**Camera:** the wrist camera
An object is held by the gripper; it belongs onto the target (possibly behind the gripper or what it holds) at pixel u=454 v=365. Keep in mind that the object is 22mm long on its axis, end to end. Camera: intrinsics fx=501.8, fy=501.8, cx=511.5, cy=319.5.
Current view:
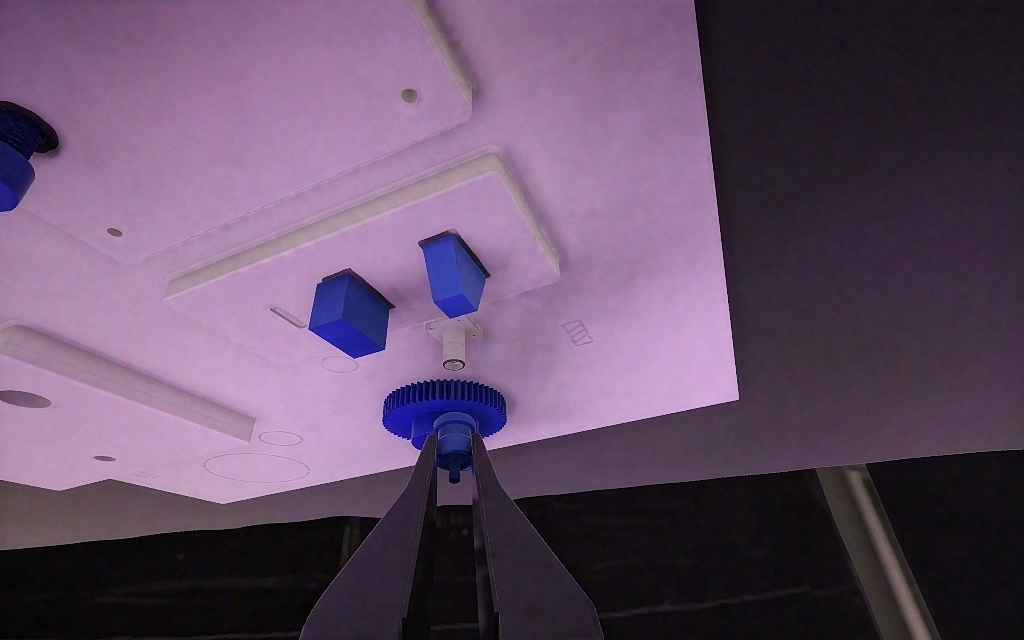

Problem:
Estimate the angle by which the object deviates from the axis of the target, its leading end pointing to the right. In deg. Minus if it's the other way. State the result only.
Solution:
0
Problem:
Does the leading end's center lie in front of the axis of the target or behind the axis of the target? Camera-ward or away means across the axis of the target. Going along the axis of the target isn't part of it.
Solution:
Behind
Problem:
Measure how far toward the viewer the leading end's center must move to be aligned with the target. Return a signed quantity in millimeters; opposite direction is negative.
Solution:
3.6
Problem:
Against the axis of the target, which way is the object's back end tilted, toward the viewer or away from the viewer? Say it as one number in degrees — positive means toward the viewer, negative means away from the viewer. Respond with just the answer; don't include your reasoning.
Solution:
13
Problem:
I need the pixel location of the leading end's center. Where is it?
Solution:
(454, 423)
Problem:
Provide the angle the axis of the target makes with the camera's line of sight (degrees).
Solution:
62
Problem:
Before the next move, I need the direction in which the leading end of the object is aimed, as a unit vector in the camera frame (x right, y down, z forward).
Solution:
[-0.08, -0.70, 0.71]
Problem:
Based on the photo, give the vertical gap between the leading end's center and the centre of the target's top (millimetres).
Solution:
21.3
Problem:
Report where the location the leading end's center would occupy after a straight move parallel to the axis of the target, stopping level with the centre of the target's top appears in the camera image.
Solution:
(454, 370)
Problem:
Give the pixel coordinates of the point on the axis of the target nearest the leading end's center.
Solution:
(453, 419)
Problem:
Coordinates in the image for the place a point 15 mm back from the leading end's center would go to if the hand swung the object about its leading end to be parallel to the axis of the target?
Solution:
(454, 465)
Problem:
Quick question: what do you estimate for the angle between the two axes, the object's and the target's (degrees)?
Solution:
13
